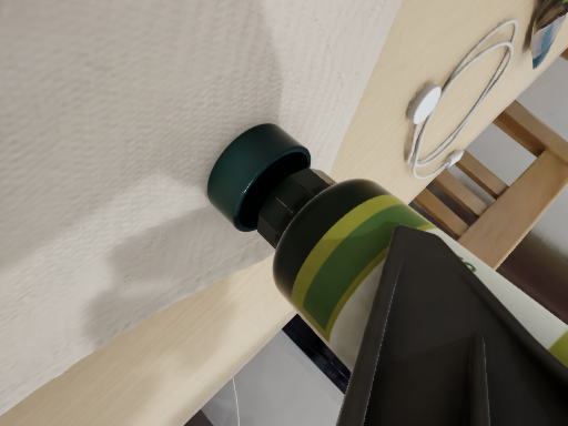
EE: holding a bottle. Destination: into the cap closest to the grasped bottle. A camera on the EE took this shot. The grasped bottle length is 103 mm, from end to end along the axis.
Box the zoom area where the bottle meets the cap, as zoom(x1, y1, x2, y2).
zoom(230, 100, 440, 310)
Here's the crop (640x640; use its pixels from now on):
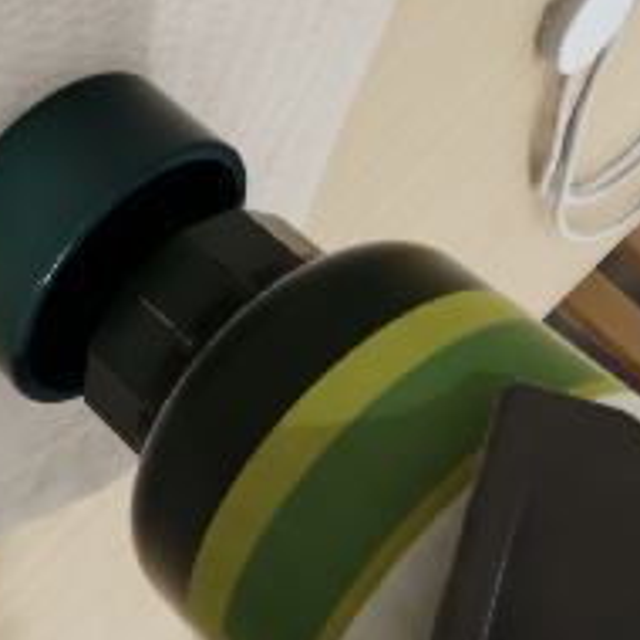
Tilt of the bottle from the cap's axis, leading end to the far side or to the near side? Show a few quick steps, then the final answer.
If it were straight, the bottle would be seen about 68° from end-on
It's seen about 58° from end-on
Its rear end leans 68 - 58 = 10° to the near side, so its leading end points to the far side
So: far side
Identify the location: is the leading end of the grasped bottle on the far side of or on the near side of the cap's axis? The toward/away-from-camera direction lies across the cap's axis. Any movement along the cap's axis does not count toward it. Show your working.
Leading end at (193, 324), cap at (135, 278)
Gap along the axis ≈ 7.6 mm
Pushed straight in, it lands at (150, 286)
Its miss has a component of 16.1 px to the far side
Scale that way ≈ 3.44 px/mm
Offset = 16.1 / 3.44 = 4.7 mm
So: far side
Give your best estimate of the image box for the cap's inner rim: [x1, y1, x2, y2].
[27, 159, 237, 391]
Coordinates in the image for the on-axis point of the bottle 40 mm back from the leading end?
(430, 539)
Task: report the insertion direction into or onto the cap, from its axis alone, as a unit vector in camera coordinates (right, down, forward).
[-0.69, -0.62, 0.38]
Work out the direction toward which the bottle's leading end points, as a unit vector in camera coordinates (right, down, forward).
[-0.62, -0.57, 0.54]
